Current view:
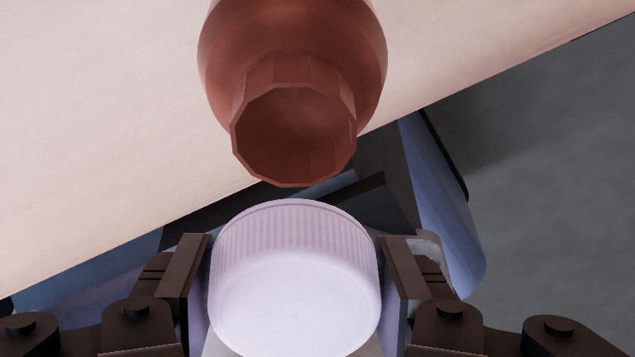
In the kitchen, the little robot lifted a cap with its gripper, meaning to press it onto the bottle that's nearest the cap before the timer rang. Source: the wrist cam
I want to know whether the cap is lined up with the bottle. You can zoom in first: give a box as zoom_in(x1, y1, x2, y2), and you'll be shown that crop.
zoom_in(150, 17, 490, 357)
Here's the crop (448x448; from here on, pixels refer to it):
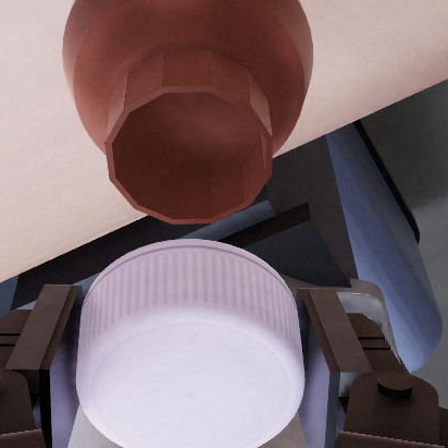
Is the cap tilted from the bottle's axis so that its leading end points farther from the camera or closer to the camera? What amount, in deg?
Farther, 2°
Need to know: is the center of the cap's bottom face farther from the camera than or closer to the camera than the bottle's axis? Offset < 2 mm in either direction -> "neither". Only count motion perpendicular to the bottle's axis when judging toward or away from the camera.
Farther
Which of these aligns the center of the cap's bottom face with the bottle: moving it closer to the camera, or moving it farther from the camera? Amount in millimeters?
Closer, 16.7 mm
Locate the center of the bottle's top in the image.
(189, 159)
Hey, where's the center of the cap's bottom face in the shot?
(189, 319)
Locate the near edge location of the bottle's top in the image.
(190, 84)
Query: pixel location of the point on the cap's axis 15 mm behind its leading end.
(189, 377)
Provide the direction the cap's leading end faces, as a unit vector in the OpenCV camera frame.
[-0.02, -0.59, 0.81]
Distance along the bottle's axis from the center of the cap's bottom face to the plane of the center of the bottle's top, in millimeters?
30.5 mm
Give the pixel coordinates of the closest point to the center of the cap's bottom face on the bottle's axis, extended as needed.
(188, 254)
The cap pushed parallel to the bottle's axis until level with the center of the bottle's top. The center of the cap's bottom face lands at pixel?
(190, 221)
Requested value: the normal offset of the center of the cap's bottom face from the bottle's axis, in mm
16.7 mm
